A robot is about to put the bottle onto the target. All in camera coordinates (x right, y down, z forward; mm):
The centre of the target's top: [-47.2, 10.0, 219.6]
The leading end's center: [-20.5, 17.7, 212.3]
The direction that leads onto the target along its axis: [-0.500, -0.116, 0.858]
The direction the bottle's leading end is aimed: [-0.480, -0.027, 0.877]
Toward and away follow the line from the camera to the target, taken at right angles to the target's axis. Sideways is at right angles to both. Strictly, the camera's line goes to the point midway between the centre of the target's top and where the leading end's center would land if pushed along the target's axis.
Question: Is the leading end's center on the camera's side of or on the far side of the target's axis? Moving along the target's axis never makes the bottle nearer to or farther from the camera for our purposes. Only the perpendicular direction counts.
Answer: Far side
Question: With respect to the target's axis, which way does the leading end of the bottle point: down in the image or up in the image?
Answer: Down
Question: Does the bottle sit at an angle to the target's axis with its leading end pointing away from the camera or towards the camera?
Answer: Away
